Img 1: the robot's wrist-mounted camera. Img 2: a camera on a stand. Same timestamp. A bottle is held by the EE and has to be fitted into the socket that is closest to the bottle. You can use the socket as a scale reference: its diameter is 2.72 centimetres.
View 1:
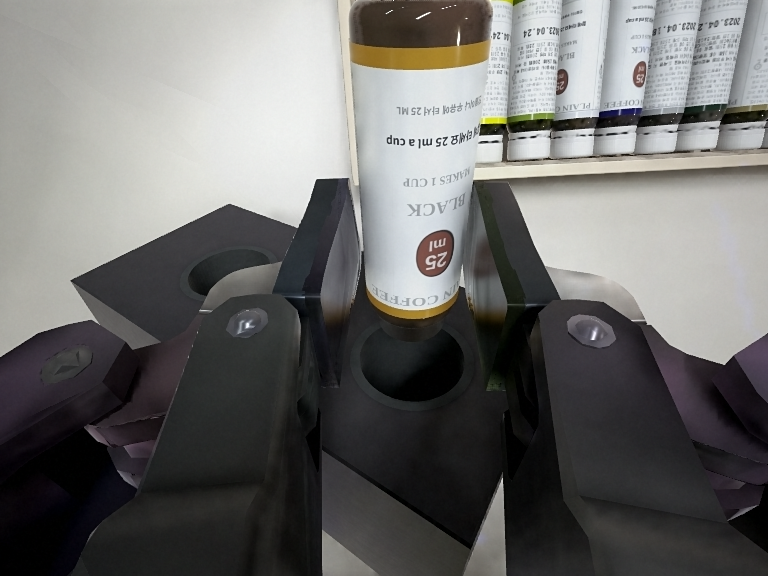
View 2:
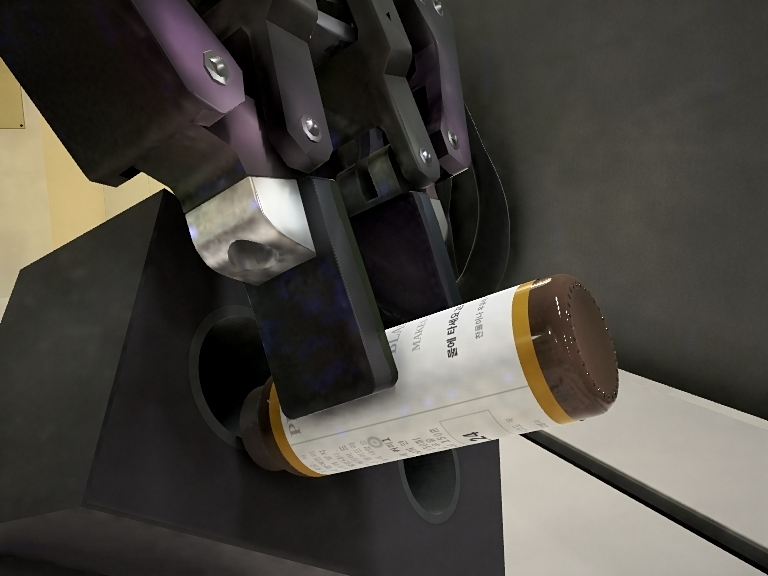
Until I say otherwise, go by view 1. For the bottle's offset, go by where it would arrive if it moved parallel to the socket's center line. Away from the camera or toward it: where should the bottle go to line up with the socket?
Toward it

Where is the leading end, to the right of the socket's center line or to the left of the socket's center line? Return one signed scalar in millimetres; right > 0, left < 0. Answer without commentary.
-0.6

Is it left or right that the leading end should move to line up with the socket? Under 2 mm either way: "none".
none

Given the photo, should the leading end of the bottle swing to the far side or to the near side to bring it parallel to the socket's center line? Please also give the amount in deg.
Near side, 1°

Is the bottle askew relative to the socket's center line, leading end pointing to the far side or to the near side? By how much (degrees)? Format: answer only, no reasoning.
Far side, 1°

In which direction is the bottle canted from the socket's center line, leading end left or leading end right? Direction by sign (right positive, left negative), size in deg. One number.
1
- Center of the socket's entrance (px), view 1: [411, 356]
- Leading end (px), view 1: [411, 317]
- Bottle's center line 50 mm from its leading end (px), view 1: [416, 135]
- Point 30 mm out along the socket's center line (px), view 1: [416, 262]
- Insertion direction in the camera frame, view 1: [0.01, 0.78, 0.63]
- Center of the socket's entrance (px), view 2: [248, 376]
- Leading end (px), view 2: [271, 427]
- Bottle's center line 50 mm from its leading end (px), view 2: [475, 371]
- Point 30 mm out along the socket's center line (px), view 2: [356, 342]
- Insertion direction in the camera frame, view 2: [-0.80, 0.28, 0.53]
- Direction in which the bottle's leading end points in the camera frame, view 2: [-0.80, 0.30, 0.52]
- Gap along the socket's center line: 2.7 mm
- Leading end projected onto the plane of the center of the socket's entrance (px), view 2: [262, 429]
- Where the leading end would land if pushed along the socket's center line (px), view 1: [410, 324]

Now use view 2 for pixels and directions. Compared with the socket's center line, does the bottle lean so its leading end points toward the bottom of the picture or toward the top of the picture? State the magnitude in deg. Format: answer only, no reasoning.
Down, 1°
